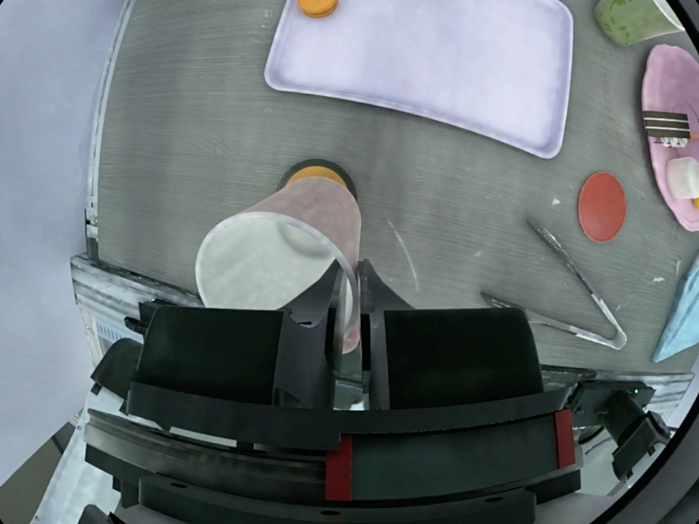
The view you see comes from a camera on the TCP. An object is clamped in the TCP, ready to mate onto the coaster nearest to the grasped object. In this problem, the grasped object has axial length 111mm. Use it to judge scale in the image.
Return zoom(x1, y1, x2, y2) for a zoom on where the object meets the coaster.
zoom(250, 100, 500, 350)
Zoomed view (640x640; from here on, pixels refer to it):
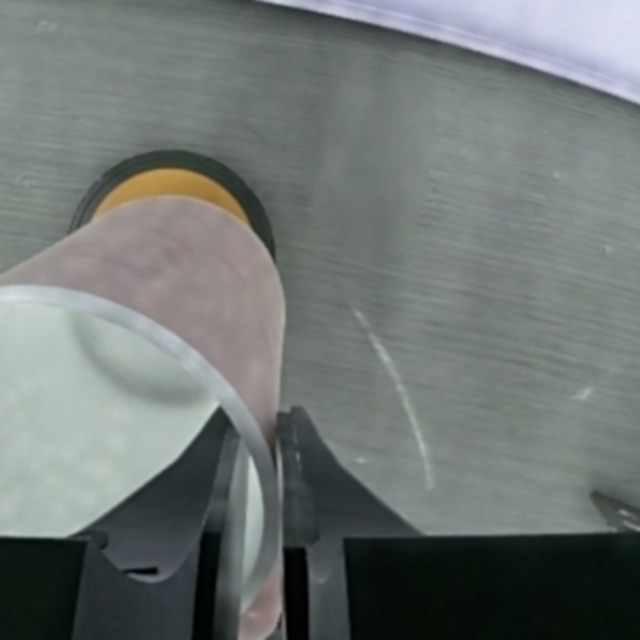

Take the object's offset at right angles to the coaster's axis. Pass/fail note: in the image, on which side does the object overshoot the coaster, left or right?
Right

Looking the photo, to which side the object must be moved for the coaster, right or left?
Left

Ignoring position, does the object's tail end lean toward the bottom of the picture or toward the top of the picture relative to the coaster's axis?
Down

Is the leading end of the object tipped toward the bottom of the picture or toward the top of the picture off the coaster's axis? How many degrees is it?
13° up

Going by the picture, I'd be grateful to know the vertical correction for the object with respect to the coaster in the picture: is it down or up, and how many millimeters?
Up, 9.7 mm

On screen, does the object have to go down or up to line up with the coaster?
Up

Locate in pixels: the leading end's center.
[174, 300]

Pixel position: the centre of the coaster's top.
[167, 257]

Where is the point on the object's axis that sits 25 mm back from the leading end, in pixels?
[156, 330]

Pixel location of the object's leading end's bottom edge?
[181, 396]

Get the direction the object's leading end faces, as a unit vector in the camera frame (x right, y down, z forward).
[0.11, -0.47, 0.87]

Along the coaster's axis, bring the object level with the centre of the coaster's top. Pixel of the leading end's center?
[207, 282]
